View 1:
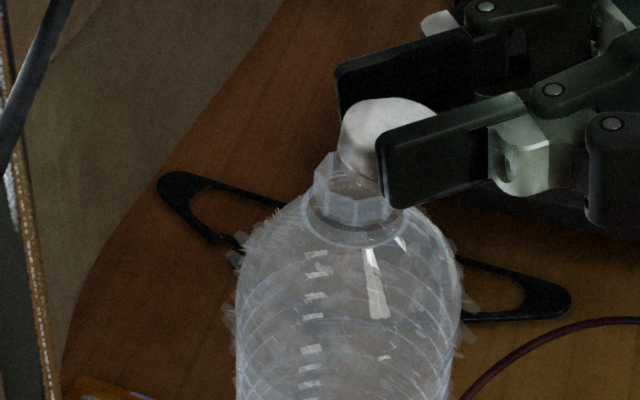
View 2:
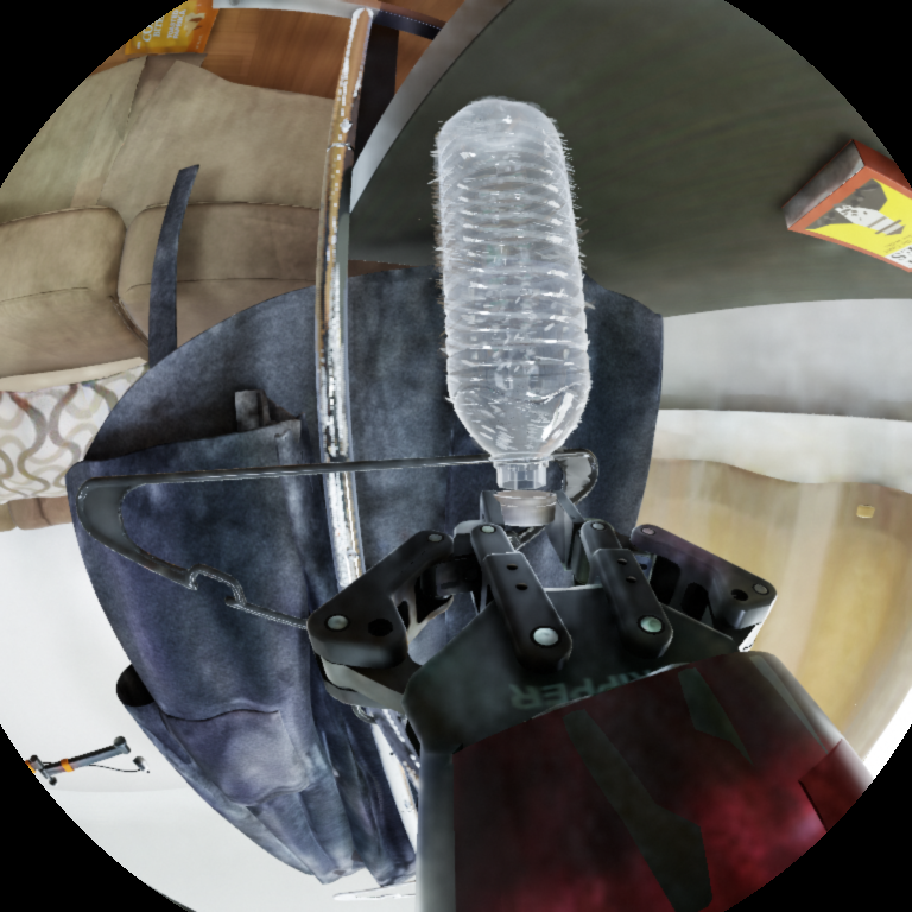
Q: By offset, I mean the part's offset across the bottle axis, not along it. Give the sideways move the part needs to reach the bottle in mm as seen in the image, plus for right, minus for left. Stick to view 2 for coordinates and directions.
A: -2 mm
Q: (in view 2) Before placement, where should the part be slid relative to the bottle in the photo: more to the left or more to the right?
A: It should be slid more to the left.
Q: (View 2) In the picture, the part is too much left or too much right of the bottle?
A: Too much right
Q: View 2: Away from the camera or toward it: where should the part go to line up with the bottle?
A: Away from it
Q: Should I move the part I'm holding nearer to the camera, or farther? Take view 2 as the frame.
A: I should move it farther.
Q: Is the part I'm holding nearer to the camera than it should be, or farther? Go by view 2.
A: It's nearer than it should be.
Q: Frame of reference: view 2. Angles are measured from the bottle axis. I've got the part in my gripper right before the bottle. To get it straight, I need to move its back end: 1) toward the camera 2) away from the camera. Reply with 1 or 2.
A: 2
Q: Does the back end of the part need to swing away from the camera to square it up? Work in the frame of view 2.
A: Yes
